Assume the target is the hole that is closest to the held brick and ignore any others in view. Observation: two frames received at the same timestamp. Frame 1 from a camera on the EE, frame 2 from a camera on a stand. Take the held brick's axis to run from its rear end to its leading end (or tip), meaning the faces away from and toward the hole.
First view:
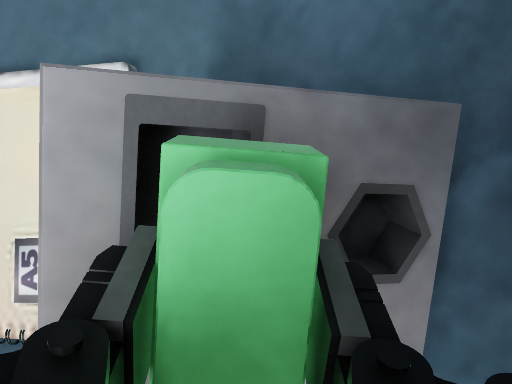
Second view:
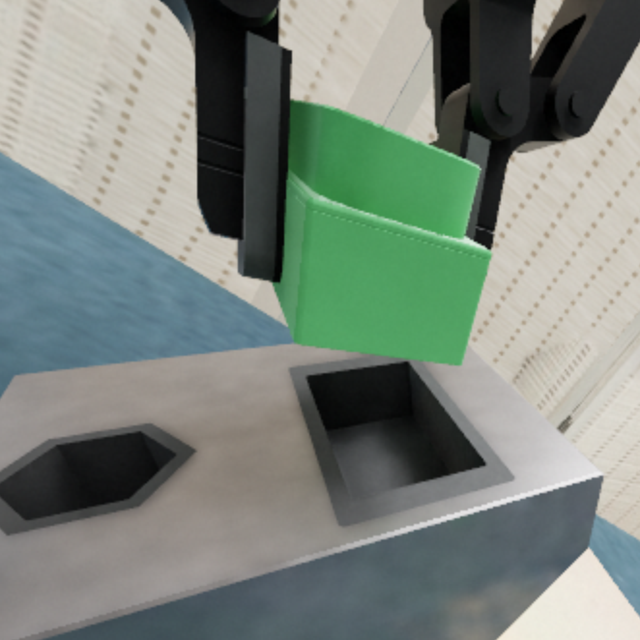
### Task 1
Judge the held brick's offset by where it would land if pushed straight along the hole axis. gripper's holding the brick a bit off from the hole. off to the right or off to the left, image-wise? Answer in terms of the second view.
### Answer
to the left
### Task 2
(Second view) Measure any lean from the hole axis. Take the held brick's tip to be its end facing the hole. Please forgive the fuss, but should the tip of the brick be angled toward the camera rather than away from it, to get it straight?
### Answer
No
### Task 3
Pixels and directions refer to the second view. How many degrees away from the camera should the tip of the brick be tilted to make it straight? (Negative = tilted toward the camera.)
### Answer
3°
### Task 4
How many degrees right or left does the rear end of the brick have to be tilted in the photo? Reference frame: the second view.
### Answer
16° left.
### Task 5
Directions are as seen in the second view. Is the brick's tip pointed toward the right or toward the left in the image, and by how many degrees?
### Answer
Toward the left, 16°
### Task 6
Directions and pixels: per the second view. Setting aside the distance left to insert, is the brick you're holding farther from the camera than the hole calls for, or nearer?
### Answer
Nearer
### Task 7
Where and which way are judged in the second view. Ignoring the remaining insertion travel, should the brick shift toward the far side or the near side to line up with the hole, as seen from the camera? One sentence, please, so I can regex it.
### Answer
It should shift toward the far side.
